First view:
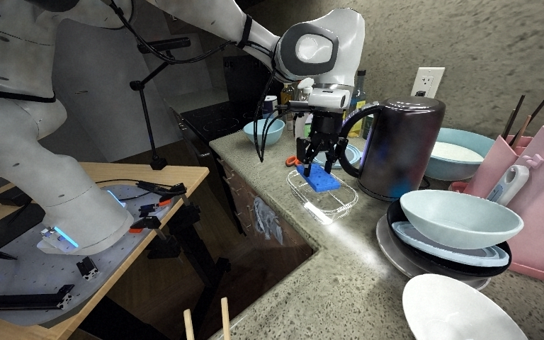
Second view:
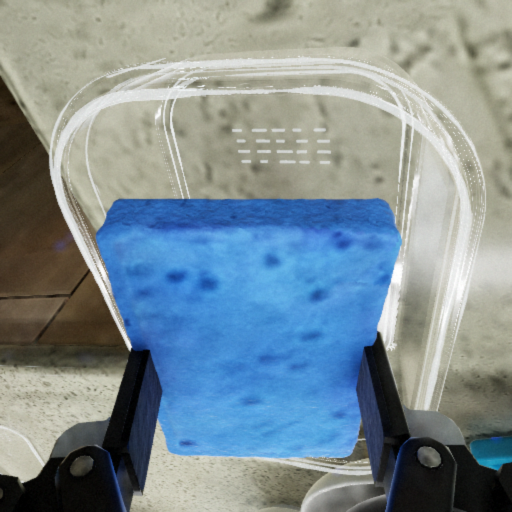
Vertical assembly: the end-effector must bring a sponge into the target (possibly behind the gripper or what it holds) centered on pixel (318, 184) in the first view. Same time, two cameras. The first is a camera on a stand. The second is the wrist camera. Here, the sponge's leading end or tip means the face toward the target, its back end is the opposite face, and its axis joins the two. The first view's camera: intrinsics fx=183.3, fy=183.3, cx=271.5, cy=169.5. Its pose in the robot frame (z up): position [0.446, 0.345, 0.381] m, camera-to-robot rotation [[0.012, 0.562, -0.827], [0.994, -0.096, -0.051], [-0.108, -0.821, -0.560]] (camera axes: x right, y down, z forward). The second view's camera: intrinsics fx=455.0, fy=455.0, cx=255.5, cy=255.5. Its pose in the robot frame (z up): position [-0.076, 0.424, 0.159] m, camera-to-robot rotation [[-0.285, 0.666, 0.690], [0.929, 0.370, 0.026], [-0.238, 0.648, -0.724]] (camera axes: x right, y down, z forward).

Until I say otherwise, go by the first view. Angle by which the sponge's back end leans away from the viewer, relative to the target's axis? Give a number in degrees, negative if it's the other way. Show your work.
If it were straight, the sponge would be seen about 53° from end-on
It's seen about 59° from end-on
Its back end leans 59 - 53 = 6° away from the viewer, so its leading end points toward the viewer
Final answer: 6

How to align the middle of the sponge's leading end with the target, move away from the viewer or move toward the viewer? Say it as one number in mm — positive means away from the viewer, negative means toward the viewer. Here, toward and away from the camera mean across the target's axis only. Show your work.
The first view: leading end at [316, 178], target at [318, 184]
The second view: leading end at [256, 337], target at [263, 342]
Let g be the gap along the axis, d the offset away from the first view's camera, and s the offset to the right in the first view
s ≈ -7.6 mm
In the first view it looks 15.7 mm out along the axis: 0.78 g + 0.63 d + 0.01 s = 15.7
In the second view it looks -0.8 mm out along the axis: 0.8 g - 0.55 d + 0.22 s = -0.8
Solving: g = 9.9 mm, d = 12.8 mm
Final answer: -12.8

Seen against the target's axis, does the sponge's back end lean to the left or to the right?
Right

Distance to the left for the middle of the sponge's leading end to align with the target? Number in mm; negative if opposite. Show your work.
Leading end at [316, 178], target at [318, 184]
Gap along the axis ≈ 9.8 mm
Pushed straight in, it lands at [316, 181]
Its miss has a component of 2.9 px to the left
Scale that way ≈ 0.38 px/mm
Offset = 2.9 / 0.38 = 7.6 mm
Final answer: -7.6

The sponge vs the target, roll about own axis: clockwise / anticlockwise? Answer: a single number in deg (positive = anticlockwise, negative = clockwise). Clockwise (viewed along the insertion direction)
-5

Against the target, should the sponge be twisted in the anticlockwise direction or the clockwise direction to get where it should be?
anticlockwise
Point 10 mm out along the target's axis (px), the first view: [319, 181]
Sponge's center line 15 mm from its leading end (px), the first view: [317, 174]
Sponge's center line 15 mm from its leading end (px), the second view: [255, 376]
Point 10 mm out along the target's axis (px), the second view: [256, 364]
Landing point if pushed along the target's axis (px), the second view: [263, 315]
